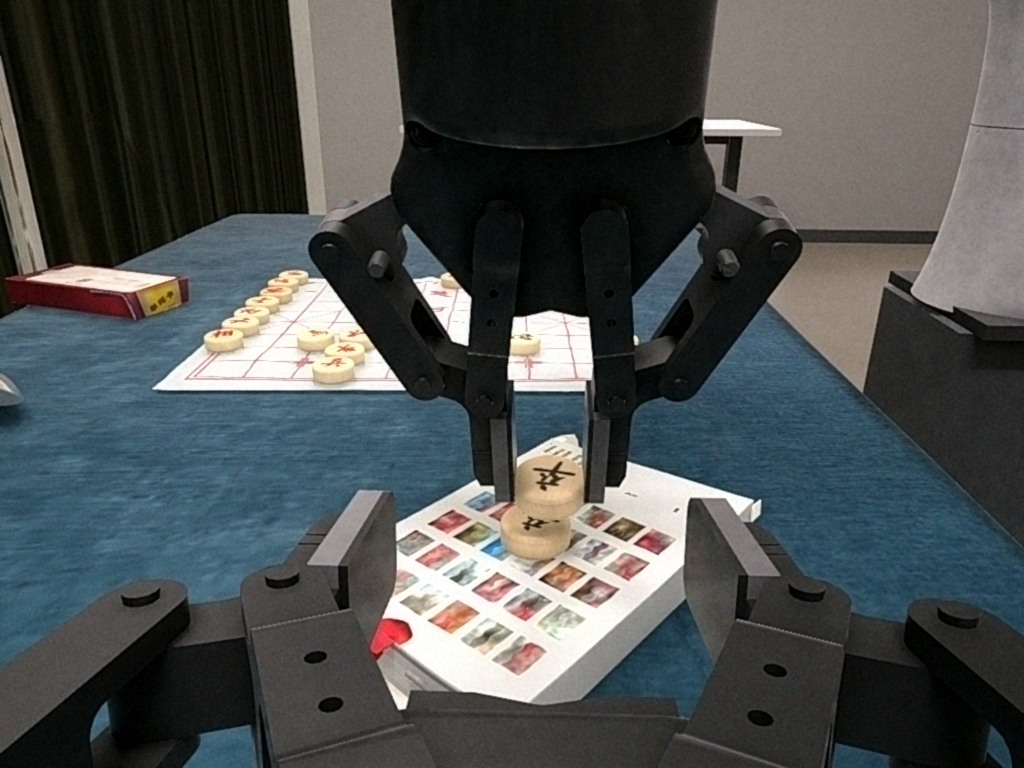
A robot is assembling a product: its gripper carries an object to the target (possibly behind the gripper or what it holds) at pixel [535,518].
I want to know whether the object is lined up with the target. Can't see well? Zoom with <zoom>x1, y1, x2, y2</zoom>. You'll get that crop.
<zoom>460, 410, 650, 600</zoom>
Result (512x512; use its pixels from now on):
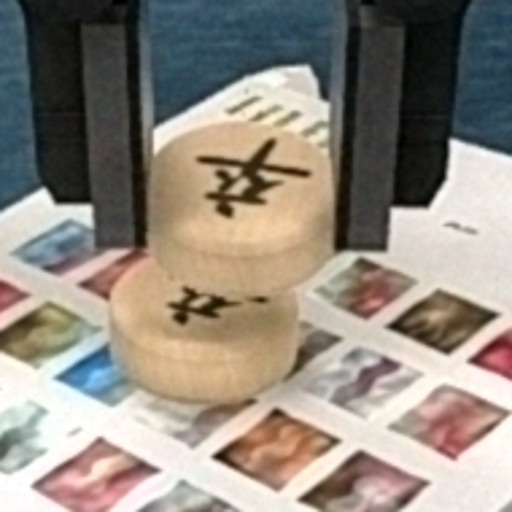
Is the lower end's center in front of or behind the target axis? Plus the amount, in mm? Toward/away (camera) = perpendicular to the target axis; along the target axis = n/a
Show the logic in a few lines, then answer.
Lower end at (240, 236), target at (204, 293)
Gap along the axis ≈ 11.4 mm
Pushed straight on, it lands at (238, 311)
Its miss has a component of 16.9 px toward the viewer
Scale that way ≈ 4.15 px/mm
Offset = 16.9 / 4.15 = 4.1 mm
=> 4.1 mm in front
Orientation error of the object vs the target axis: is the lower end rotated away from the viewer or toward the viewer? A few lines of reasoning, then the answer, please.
Lower end at (240, 236)
10 mm back along its center line: (240, 176)
If it were straight, that would be at (242, 168)
The difference has a component of 6.8 px toward the viewer
At about 3.86 px/mm, that's 6.8 / 3.86 = 1.8 mm
Its rear end leans asin(1.8 / 10) = 10° that way, so its lower end points away from the viewer
=> Away
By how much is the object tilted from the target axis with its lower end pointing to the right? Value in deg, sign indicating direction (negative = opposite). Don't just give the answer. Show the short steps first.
Lower end at (240, 236)
10 mm back along its center line: (240, 176)
If it were straight, that would be at (242, 168)
The difference has a component of 1.5 px to the left
At about 7.86 px/mm, that's 1.5 / 7.86 = 0.2 mm
Its rear end leans asin(0.2 / 10) = 1° that way, so its lower end points to the right
=> +1
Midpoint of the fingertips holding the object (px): (241, 163)
